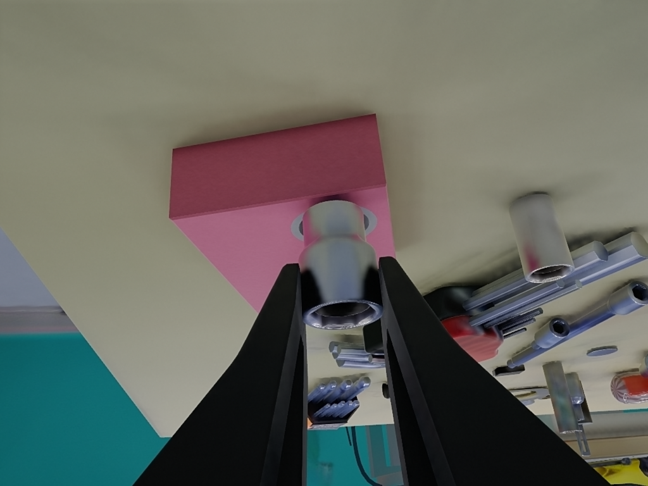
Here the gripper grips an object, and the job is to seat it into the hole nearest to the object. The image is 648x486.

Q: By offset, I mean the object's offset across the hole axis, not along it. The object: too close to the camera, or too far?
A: Too close
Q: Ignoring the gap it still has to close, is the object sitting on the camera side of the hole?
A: Yes
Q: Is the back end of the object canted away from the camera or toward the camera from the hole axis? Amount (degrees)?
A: toward, 2 degrees
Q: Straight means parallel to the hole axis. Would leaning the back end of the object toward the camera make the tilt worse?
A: Yes
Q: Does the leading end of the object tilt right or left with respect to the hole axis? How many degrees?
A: 0 degrees
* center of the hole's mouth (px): [334, 226]
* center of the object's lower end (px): [332, 216]
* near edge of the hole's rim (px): [332, 208]
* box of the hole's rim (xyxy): [299, 208, 369, 241]
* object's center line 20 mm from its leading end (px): [341, 295]
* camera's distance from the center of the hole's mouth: 13.8 cm
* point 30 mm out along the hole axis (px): [345, 340]
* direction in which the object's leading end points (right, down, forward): [-0.08, -0.88, 0.47]
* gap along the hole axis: 3.6 mm
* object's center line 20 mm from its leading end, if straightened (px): [340, 296]
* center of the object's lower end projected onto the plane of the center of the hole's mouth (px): [331, 203]
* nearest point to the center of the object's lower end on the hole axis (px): [335, 238]
